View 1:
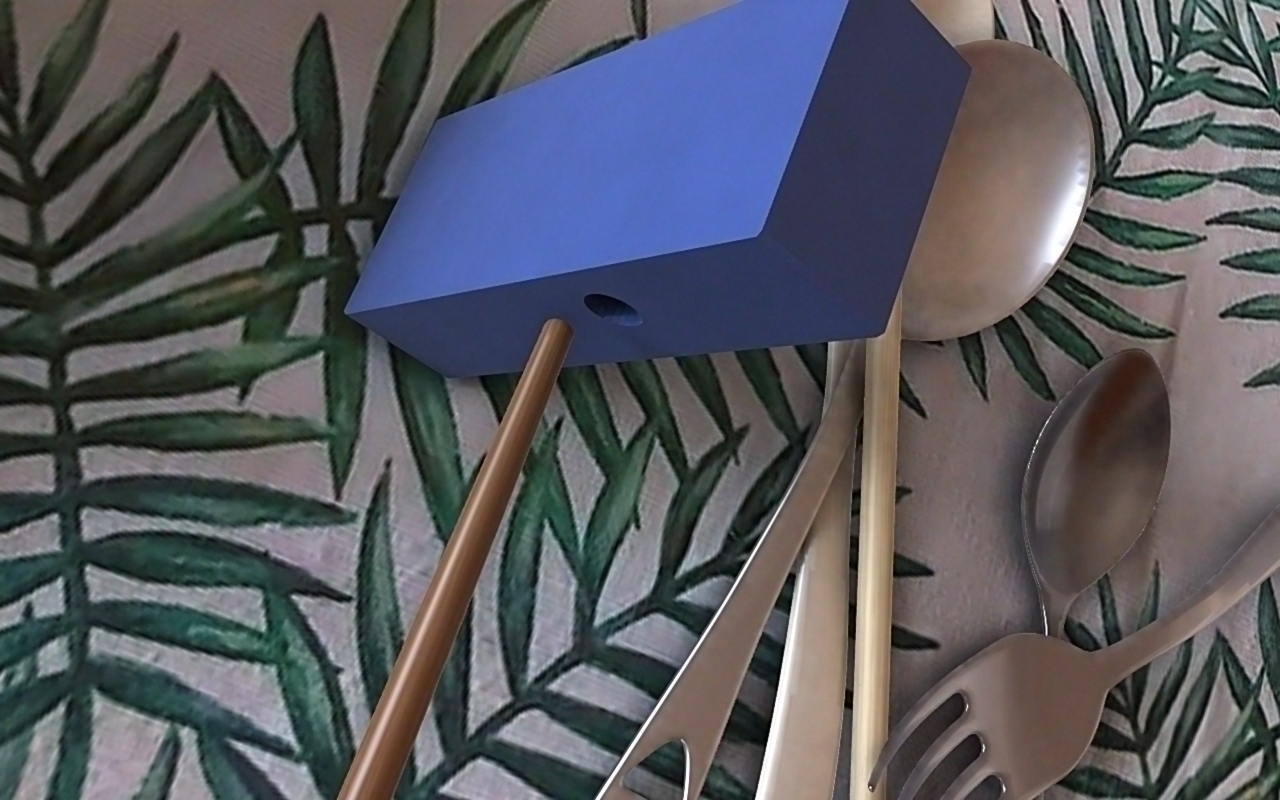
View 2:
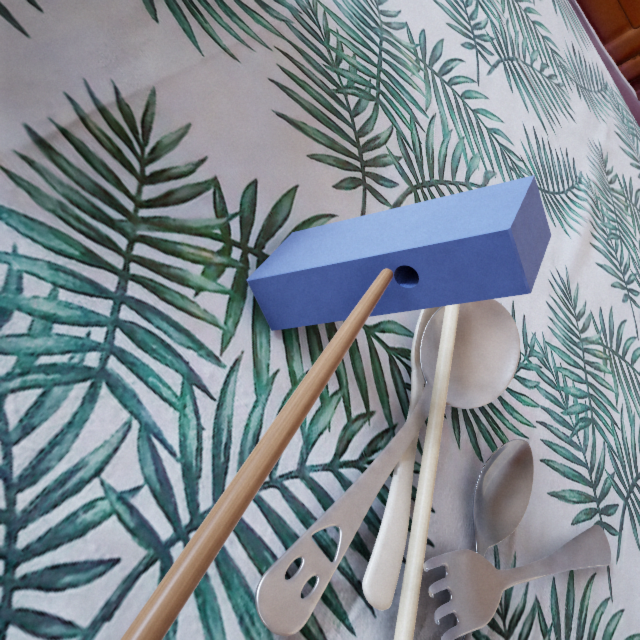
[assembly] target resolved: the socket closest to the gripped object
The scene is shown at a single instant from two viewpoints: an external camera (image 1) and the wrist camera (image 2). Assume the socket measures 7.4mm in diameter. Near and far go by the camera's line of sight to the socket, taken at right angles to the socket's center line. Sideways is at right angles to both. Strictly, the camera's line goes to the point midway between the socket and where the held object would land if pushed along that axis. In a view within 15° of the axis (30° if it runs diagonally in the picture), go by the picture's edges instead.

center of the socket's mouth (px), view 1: [612, 310]
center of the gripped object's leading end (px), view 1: [562, 322]
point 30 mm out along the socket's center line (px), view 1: [517, 542]
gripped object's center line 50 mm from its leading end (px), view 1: [391, 734]
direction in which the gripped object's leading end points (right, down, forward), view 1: [0.34, -0.89, 0.30]
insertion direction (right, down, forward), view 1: [0.35, -0.88, 0.33]
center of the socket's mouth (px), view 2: [406, 276]
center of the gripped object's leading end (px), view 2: [388, 272]
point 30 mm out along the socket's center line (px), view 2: [369, 335]
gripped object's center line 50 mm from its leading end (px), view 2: [313, 383]
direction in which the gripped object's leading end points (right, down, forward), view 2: [0.41, -0.56, 0.72]
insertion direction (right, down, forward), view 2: [0.40, -0.54, 0.74]
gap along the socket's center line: 3.9 mm
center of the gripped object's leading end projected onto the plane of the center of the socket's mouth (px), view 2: [392, 265]
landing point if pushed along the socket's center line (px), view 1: [574, 294]

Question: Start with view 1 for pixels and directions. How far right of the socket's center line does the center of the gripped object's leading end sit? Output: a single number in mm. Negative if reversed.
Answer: -4.9

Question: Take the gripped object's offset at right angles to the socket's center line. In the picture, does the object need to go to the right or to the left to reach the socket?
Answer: It needs to go to the right.

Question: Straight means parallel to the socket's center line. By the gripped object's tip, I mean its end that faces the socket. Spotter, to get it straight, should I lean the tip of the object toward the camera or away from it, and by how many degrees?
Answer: Away from the camera, 2°

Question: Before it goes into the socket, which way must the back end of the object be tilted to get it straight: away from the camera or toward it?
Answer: The back end must be tilted 2° toward the camera.

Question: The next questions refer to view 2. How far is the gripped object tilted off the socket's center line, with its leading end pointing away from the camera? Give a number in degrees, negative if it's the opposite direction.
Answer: -2

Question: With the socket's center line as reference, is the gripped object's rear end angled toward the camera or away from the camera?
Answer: away
